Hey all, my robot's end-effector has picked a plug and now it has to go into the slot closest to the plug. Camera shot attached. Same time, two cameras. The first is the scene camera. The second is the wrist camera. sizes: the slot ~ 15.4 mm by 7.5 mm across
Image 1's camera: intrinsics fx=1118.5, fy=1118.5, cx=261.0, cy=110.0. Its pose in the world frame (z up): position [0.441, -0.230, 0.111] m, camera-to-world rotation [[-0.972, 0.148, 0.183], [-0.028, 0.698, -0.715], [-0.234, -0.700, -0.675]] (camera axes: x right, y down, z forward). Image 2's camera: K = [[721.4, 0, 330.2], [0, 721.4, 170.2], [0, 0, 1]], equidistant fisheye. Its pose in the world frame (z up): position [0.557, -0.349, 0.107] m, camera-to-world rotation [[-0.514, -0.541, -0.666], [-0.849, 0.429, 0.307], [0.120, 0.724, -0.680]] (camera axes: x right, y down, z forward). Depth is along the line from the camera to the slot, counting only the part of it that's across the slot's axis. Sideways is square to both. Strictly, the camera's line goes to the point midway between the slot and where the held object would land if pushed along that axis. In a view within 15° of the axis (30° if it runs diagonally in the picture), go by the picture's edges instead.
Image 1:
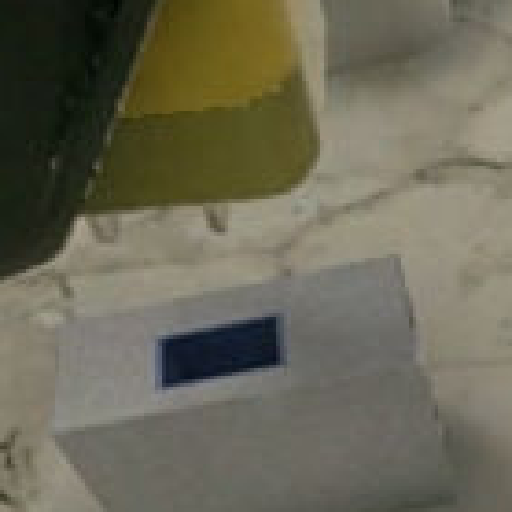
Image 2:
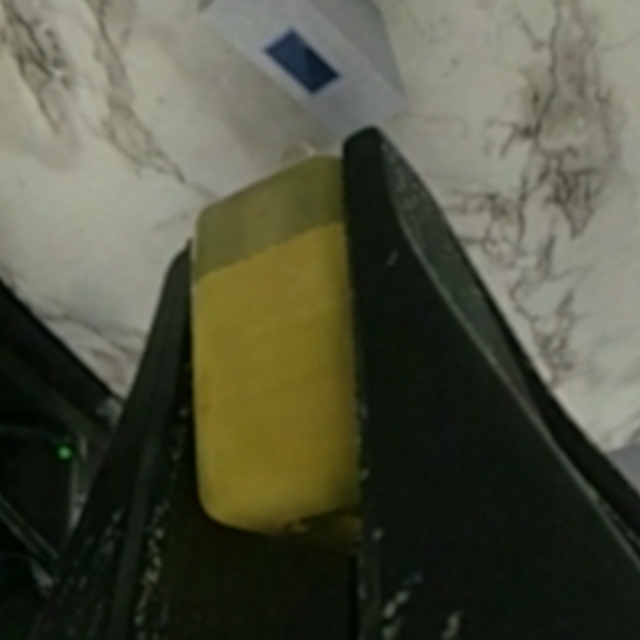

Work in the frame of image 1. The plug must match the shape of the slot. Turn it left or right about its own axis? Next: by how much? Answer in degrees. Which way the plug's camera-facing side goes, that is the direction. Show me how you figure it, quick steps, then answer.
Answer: Across its leading end, its midline runs from [106, 232] to [230, 220]
Matched to the slot, that would run from [106, 238] to [230, 213]
So it's rolled about 8° left
Answer: 8° right
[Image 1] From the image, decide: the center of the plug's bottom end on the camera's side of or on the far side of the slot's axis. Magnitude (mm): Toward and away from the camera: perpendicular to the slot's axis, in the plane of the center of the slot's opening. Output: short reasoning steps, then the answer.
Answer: Image 1: leading end at [168, 226], slot at [219, 351]
Image 2: leading end at [314, 167], slot at [302, 63]
Let g be the gap along the axis, d the offset away from image 1's camera, and s the offset to the right in image 1
s ≈ 0.7 mm
In image 1 it looks 14.6 mm out along the axis: 0.6 g + 0.8 d = 14.6
In image 2 it looks 18.0 mm out along the axis: 0.62 g - 0.6 d + 0.51 s = 18.0
Solving: g = 26.7 mm, d = -1.8 mm
Answer: 1.8 mm to the camera's side
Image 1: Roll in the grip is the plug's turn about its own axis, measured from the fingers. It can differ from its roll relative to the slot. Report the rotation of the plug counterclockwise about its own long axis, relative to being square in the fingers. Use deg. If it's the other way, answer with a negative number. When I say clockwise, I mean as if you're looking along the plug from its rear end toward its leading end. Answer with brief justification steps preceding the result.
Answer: Across its leading end, its midline runs from [106, 232] to [230, 220]
Square in the fingers, that would run from [106, 239] to [230, 212]
So it's rolled about 9° clockwise
Answer: -9
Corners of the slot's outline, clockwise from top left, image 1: [161, 338], [275, 315], [280, 364], [161, 388]
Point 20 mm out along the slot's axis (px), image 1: [174, 255]
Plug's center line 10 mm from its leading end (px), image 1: [142, 166]
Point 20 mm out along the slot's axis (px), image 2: [313, 132]
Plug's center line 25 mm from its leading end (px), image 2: [332, 288]
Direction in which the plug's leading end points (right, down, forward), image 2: [-0.12, -0.74, 0.66]
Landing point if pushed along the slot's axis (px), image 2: [300, 71]
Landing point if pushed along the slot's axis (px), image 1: [229, 359]
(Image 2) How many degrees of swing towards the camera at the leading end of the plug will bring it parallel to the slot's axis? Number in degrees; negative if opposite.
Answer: -1
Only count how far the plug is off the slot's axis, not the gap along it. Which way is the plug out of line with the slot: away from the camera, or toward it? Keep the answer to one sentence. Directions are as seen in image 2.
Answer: It is out of line away from the camera.
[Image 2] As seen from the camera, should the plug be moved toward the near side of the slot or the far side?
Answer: near
